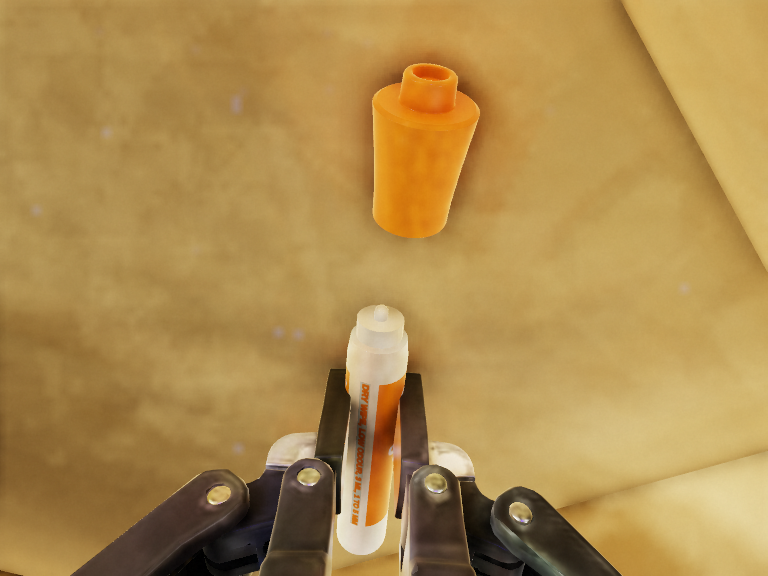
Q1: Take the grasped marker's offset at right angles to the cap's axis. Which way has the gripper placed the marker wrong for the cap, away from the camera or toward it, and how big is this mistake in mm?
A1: Away from the camera, 4 mm.

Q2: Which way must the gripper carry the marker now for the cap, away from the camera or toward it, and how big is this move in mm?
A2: Toward the camera, 4 mm.

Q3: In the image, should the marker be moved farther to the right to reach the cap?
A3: Yes

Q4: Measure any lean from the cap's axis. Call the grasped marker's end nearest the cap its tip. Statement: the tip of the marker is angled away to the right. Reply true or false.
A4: false

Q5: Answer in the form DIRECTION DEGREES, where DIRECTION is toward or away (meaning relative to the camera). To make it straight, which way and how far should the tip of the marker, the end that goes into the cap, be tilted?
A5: toward 13

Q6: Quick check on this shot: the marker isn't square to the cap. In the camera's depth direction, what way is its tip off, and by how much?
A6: Away from the camera, 13°

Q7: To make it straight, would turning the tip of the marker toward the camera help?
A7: Yes
